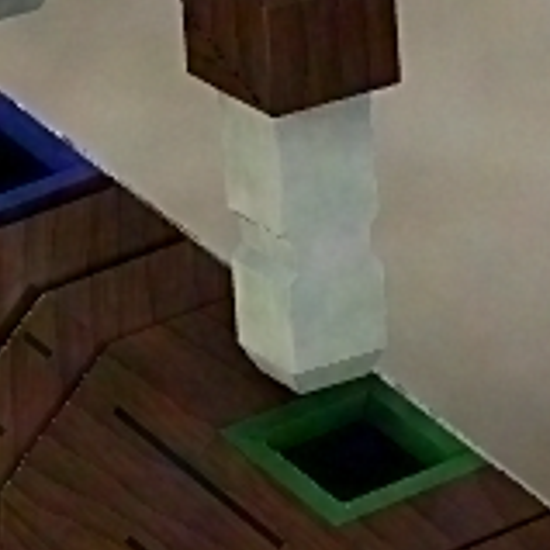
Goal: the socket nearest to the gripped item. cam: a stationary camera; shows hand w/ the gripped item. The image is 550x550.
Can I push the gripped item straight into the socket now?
Not yet. Swing the gripped item's rear end 6.7° right and 11.1° toward the camera, pivoting on its bottom. Roll it 5.8° counterclockwise, as seen from its rear end. Move the gripped item 5 mm right and 8 mm toward the camera. Then slide it straight in.
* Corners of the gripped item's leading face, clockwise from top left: [251, 371], [330, 347], [378, 375], [299, 399]
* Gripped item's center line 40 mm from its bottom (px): [289, 25]
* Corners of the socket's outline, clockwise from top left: [262, 436], [366, 394], [446, 457], [342, 500]
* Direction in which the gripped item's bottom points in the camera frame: [0.07, 0.92, 0.40]
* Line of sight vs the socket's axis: 54.8°
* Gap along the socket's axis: 4 mm
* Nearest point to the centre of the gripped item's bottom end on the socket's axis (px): [356, 417]
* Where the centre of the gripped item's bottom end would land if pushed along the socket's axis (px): [313, 402]
